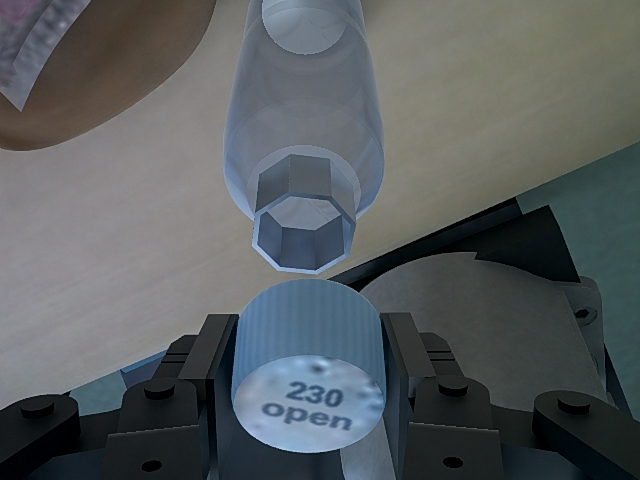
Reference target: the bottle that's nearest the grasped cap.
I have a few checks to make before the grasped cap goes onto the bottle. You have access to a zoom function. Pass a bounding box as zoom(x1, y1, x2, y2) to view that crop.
zoom(160, 150, 460, 450)
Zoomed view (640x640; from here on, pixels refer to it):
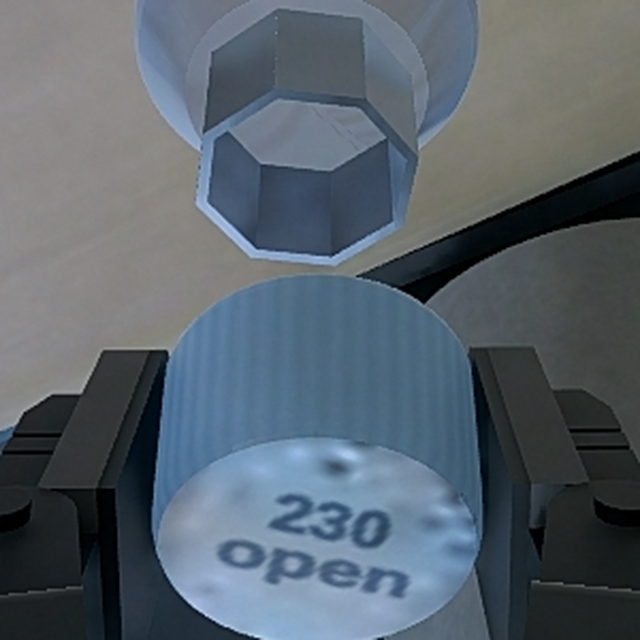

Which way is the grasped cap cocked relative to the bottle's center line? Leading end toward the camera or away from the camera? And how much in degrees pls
Away, 1.1 deg

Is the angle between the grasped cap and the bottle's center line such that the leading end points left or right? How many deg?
Right, 0.6 deg

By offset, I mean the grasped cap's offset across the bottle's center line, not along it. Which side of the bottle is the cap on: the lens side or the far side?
the far side

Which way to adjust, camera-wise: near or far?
Near.
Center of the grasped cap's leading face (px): (319, 387)
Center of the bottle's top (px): (306, 181)
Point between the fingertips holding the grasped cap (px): (319, 454)
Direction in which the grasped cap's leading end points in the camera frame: [0.00, -0.60, 0.80]
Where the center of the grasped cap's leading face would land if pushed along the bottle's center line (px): (318, 213)
